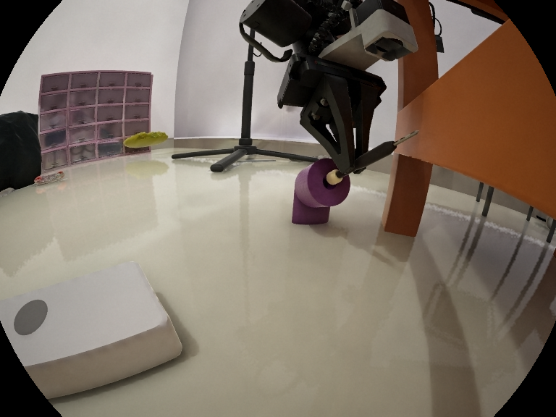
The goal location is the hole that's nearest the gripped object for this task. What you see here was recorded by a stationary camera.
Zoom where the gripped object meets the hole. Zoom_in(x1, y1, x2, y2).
zoom_in(290, 140, 390, 240)
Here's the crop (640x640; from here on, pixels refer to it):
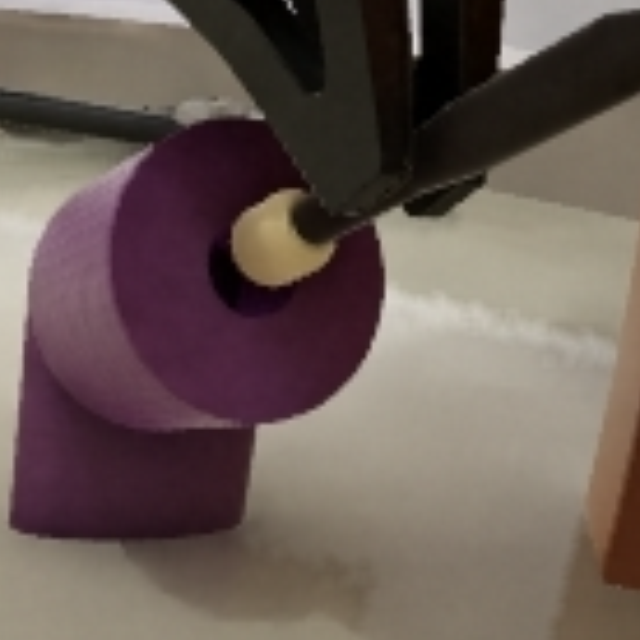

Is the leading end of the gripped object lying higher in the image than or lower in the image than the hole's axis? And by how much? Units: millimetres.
2.2 mm higher

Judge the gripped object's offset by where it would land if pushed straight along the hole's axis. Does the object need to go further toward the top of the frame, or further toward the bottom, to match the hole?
Further toward the bottom

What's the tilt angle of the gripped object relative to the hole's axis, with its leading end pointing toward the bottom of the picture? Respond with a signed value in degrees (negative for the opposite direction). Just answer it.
5

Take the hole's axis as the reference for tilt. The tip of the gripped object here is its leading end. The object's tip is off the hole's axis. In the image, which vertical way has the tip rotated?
Down

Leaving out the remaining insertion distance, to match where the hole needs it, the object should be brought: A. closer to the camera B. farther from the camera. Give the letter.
A

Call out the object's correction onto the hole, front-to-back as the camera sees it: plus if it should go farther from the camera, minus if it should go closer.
-2.3 mm

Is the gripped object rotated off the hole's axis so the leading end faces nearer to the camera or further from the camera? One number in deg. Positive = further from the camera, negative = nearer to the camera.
-4

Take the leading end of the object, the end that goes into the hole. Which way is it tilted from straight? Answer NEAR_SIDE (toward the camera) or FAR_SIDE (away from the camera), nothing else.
NEAR_SIDE

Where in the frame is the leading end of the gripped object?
(263, 249)

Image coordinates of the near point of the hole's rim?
(210, 281)

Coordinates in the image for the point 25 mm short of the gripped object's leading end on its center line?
(346, 204)

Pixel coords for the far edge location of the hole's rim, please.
(296, 253)

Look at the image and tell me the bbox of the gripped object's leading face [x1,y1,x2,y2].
[226, 210, 298, 289]

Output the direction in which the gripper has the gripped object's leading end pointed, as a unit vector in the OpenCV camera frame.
[-0.24, 0.13, 0.96]

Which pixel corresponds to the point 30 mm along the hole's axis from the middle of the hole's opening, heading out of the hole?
(351, 236)

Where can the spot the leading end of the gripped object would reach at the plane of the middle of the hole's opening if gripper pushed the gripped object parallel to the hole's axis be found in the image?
(261, 249)
